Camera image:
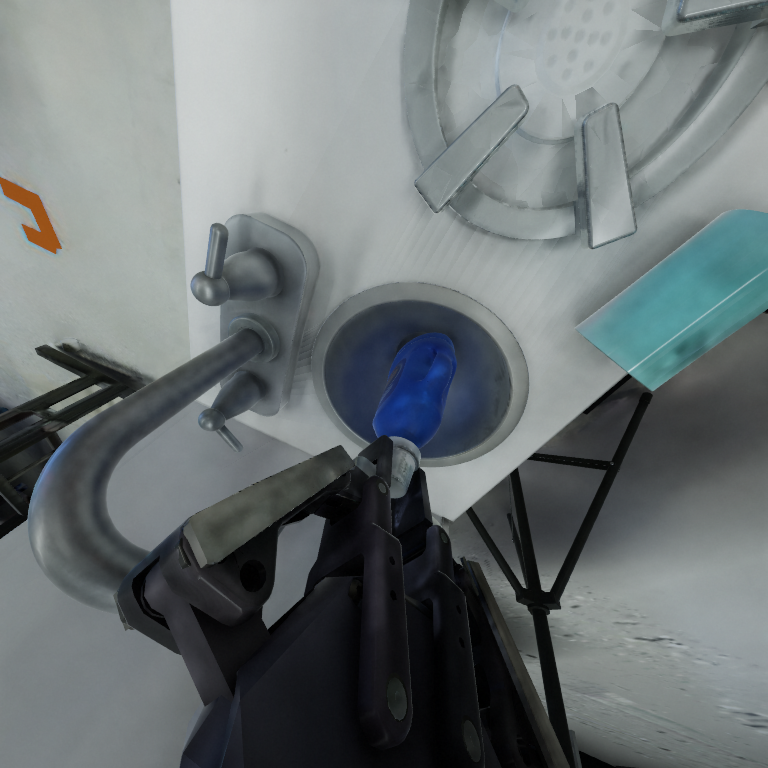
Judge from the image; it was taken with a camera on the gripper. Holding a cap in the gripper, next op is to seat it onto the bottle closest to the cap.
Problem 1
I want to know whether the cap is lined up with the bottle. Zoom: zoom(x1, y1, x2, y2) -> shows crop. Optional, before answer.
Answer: zoom(350, 400, 450, 500)
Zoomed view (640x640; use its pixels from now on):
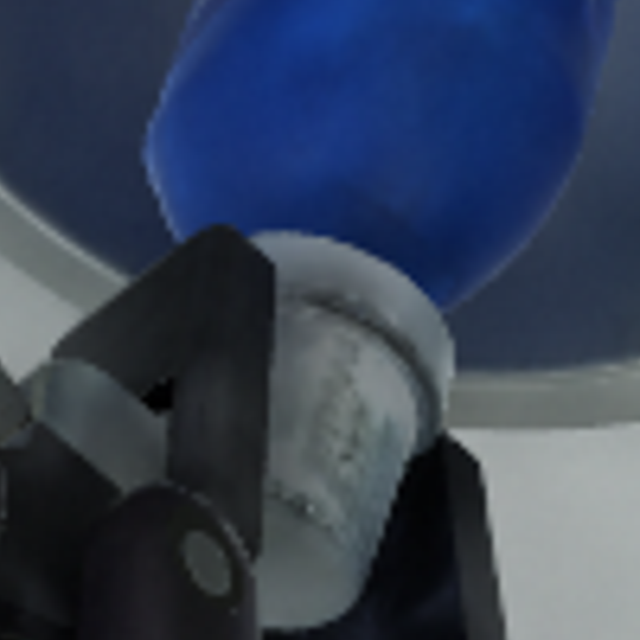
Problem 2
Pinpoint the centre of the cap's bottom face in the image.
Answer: (315, 332)
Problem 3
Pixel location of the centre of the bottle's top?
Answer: (341, 260)
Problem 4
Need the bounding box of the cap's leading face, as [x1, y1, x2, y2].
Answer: [182, 229, 454, 428]
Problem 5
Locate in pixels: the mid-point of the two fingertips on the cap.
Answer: (265, 402)
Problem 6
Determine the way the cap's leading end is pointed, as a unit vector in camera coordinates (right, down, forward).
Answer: [0.28, -0.55, 0.79]
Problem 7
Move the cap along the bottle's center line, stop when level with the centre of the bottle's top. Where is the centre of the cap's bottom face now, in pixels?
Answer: (340, 238)
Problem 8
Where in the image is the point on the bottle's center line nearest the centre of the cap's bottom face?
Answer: (317, 355)
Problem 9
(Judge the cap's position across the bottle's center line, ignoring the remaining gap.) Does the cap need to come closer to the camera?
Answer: No.
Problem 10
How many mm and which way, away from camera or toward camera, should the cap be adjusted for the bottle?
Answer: 3 mm away from the camera.
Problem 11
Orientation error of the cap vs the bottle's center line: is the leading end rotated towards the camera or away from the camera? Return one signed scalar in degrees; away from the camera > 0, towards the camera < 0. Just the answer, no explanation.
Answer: -2
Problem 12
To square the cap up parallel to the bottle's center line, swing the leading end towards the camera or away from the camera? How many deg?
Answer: 2° away
